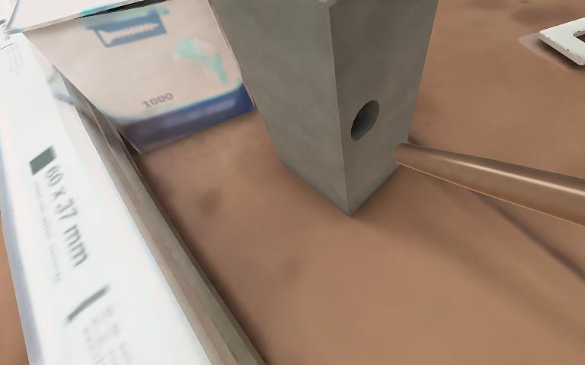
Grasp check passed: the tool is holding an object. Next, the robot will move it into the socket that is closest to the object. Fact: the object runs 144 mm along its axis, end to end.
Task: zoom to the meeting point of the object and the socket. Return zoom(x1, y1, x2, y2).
zoom(320, 20, 560, 260)
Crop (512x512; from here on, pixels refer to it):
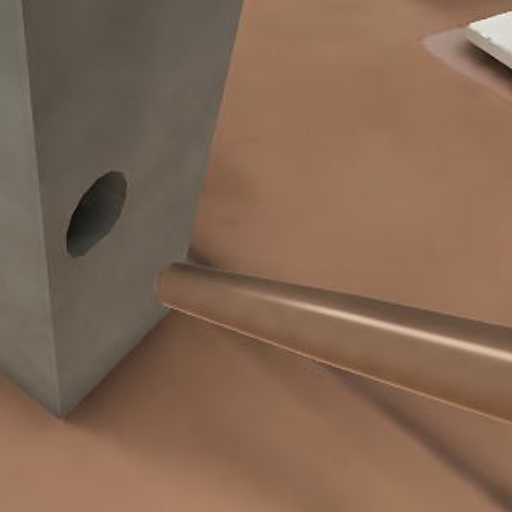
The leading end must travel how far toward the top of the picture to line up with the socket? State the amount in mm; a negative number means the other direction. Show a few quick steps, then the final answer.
Leading end at (161, 281), socket at (97, 214)
Gap along the axis ≈ 12.4 mm
Pushed straight in, it lands at (86, 238)
Its miss has a component of 26.2 px toward the bottom of the picture
Scale that way ≈ 7.46 px/mm
Offset = 26.2 / 7.46 = 3.5 mm
Answer: 3.5
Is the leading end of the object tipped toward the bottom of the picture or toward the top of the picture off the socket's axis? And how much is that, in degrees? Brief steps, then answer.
Leading end at (161, 281)
20 mm back along its center line: (331, 326)
If it were straight, that would be at (314, 367)
The difference has a component of 44.3 px toward the top of the picture
At about 9.83 px/mm, that's 44.3 / 9.83 = 4.5 mm
Its rear end leans asin(4.5 / 20) = 13° that way, so its leading end points toward the bottom of the picture
Answer: 13° down
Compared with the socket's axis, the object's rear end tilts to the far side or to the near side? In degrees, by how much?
13° to the near side
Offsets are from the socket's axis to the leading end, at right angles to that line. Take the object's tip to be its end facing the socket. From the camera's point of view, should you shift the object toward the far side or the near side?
The near side
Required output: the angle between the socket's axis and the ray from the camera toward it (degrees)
64
